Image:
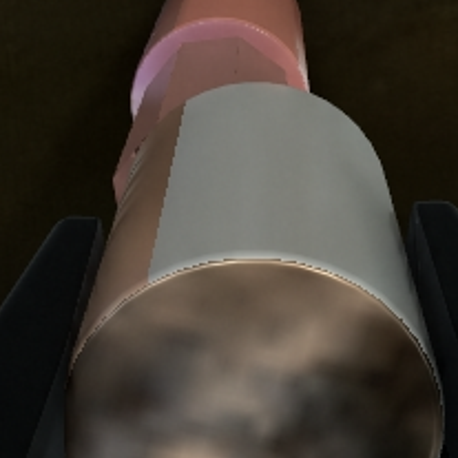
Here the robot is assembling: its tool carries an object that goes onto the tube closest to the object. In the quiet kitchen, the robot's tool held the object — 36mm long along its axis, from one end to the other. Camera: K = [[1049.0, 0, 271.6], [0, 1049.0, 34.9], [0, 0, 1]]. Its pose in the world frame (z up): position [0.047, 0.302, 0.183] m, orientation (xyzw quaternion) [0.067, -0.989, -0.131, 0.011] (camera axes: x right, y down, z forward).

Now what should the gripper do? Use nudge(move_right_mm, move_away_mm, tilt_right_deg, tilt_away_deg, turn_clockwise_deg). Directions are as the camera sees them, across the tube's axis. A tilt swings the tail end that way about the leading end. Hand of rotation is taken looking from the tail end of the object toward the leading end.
nudge(-5.1, 4.4, 0, -1, 0)

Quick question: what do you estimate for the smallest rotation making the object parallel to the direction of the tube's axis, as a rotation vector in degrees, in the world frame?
[1, 0, 0]

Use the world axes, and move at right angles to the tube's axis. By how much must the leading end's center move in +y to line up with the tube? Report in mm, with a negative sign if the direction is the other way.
4.6

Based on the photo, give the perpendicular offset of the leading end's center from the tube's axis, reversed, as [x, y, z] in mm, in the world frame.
[4.9, 4.6, 0.0]

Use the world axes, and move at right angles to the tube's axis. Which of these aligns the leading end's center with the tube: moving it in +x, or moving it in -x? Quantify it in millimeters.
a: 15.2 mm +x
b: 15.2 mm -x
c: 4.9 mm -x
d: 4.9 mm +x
d

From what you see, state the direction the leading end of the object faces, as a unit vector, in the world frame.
[0.00, -0.01, -1.00]

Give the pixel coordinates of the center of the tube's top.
(206, 202)

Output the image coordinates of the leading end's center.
(256, 203)

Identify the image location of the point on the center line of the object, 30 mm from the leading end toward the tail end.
(253, 381)

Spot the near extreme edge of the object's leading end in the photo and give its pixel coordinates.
(267, 79)

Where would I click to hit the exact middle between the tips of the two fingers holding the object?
(254, 255)

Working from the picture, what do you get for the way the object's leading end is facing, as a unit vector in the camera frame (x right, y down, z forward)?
[-0.01, -0.27, 0.96]

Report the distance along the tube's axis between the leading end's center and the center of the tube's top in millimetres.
9.2 mm

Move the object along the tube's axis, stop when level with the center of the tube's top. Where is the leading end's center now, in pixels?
(257, 168)
